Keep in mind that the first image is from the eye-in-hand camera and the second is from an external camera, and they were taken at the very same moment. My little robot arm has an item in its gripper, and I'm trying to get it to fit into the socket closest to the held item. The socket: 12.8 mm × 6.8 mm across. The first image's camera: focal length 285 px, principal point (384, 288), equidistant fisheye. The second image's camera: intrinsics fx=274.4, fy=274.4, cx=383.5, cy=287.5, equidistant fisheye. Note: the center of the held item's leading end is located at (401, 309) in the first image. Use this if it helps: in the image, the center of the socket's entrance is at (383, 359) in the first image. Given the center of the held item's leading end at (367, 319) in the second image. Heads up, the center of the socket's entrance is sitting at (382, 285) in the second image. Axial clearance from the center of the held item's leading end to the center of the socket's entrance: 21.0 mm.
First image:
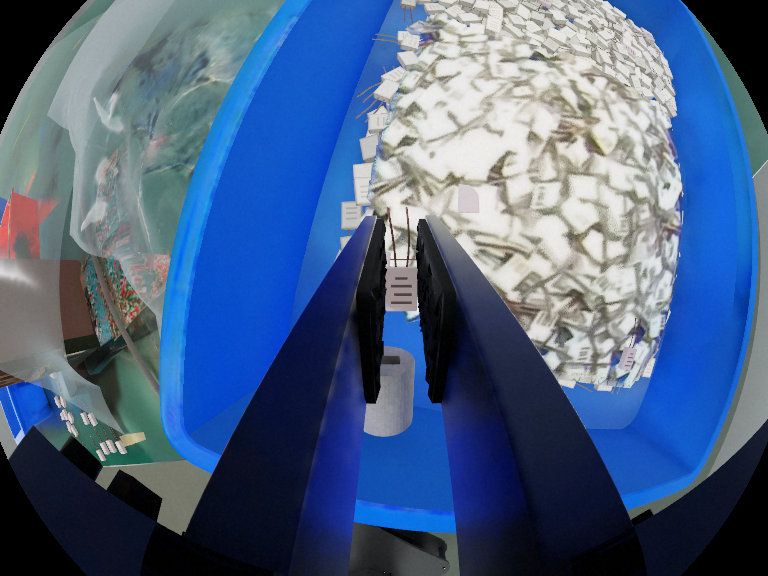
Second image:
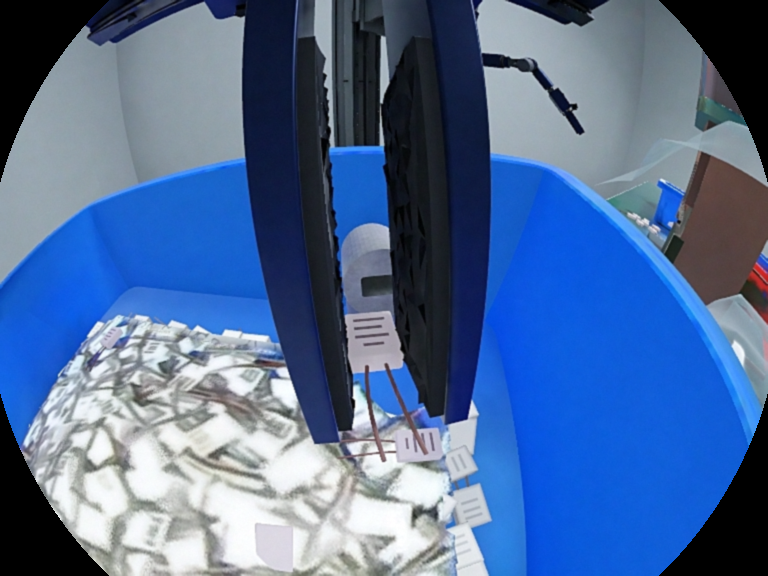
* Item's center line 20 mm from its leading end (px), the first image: (401, 250)
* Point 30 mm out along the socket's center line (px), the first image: (381, 282)
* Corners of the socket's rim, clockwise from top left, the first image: (367, 355), (400, 355), (400, 364), (365, 364)
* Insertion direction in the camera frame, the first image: [0.01, 0.97, 0.25]
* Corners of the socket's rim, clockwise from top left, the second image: (360, 277), (403, 273), (402, 293), (362, 297)
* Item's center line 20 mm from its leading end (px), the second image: (380, 385)
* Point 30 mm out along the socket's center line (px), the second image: (404, 350)
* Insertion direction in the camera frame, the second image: [-0.16, -0.46, 0.87]
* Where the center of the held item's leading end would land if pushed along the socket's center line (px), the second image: (359, 279)
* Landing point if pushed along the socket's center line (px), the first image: (400, 363)
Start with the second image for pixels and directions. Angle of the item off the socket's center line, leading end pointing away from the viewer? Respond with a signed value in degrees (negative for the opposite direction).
-1
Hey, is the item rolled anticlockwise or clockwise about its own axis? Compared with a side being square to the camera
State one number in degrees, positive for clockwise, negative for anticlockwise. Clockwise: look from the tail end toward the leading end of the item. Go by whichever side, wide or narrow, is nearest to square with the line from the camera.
7
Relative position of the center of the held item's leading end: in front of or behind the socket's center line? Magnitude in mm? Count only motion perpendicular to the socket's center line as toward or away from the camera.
3.8 mm in front
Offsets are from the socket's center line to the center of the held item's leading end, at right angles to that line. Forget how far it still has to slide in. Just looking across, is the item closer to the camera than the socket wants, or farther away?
closer
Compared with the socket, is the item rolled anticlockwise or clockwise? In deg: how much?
1° clockwise
